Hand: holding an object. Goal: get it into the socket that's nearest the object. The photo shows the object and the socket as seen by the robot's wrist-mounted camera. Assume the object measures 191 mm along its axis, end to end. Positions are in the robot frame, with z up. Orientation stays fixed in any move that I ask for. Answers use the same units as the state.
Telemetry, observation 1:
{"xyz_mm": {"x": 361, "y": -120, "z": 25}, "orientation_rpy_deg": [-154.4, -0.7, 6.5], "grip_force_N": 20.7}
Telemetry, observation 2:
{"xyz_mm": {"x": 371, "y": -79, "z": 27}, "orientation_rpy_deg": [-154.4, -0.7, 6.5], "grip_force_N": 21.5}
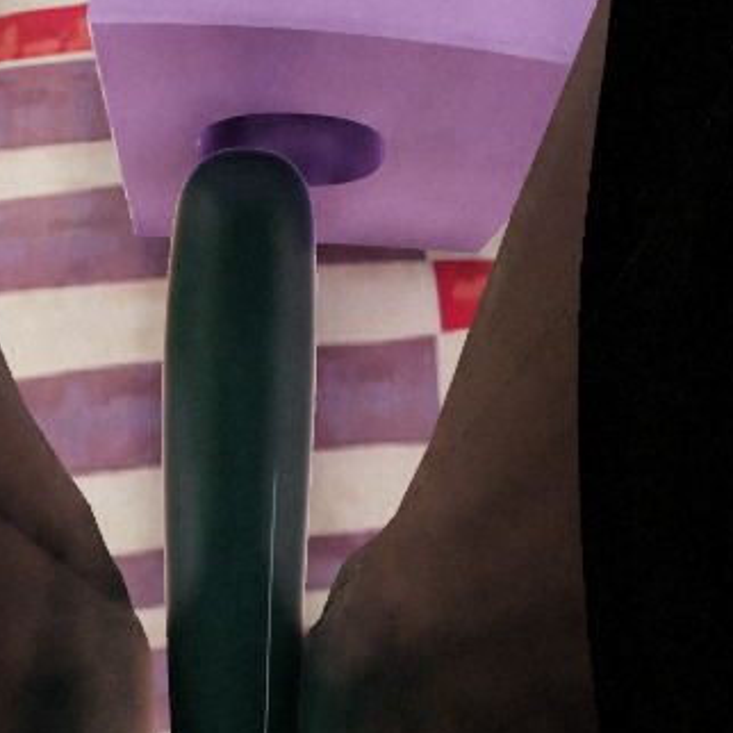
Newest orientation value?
[-154.4, -0.7, 6.5]

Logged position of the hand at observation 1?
{"x": 361, "y": -120, "z": 25}

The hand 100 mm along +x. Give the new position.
{"x": 471, "y": -79, "z": 27}
